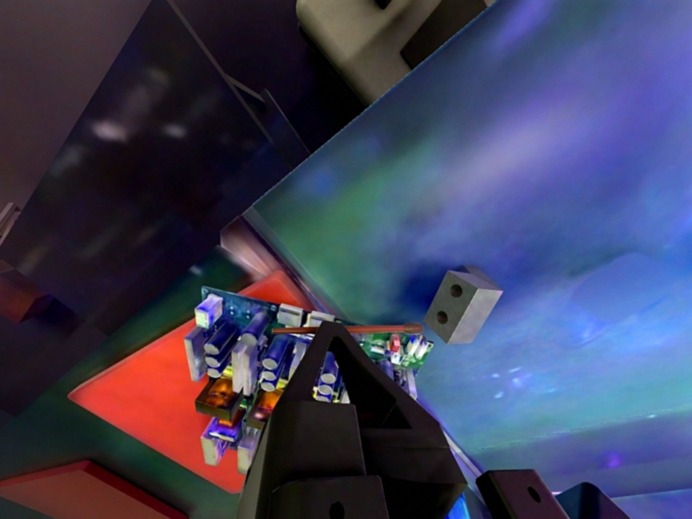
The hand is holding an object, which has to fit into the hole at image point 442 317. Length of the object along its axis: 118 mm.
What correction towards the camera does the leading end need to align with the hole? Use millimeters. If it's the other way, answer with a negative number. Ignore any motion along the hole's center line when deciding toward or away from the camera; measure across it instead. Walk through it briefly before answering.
Leading end at (421, 328), hole at (442, 317)
Gap along the axis ≈ 32.4 mm
Pushed straight in, it lands at (448, 327)
Its miss has a component of 4.6 px towards the camera
Scale that way ≈ 0.95 px/mm
Offset = 4.6 / 0.95 = 4.8 mm
Final answer: -4.8

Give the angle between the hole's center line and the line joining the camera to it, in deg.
39°

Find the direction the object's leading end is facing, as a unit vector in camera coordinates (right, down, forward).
[0.89, 0.13, 0.44]
